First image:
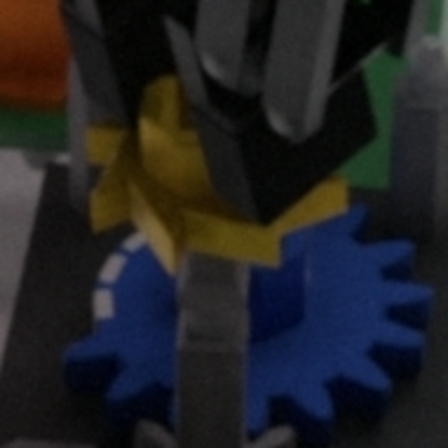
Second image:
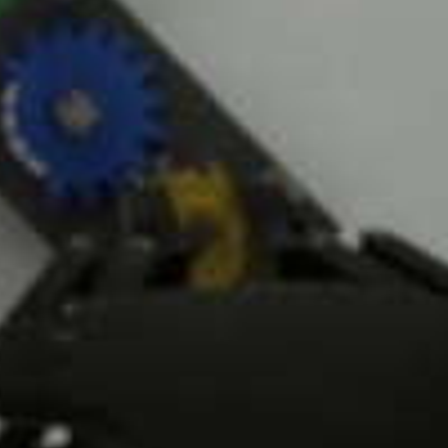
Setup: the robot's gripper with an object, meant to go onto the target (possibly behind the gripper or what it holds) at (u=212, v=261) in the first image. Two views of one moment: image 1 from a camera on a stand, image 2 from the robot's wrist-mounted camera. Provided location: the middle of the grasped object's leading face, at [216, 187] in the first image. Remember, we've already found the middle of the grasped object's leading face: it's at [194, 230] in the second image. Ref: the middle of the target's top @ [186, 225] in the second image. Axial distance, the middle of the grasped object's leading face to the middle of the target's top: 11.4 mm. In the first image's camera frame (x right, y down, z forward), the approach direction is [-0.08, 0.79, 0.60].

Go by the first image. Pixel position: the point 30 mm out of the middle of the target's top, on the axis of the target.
[214, 64]
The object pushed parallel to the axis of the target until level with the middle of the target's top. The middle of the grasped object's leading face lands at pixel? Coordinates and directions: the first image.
[216, 260]
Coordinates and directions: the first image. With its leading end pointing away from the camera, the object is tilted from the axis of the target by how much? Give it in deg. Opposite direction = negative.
2
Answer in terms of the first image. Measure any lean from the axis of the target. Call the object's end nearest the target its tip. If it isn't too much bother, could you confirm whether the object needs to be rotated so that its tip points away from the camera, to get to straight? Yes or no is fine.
No
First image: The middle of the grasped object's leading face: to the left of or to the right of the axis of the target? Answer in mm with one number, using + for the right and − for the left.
0
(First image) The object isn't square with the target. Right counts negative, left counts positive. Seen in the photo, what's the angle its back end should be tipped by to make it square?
-3°
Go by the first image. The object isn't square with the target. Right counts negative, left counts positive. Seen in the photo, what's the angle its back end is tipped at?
3°
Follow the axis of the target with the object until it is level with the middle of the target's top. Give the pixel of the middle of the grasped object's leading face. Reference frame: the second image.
[186, 223]
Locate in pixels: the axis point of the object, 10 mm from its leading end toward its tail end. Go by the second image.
[202, 241]
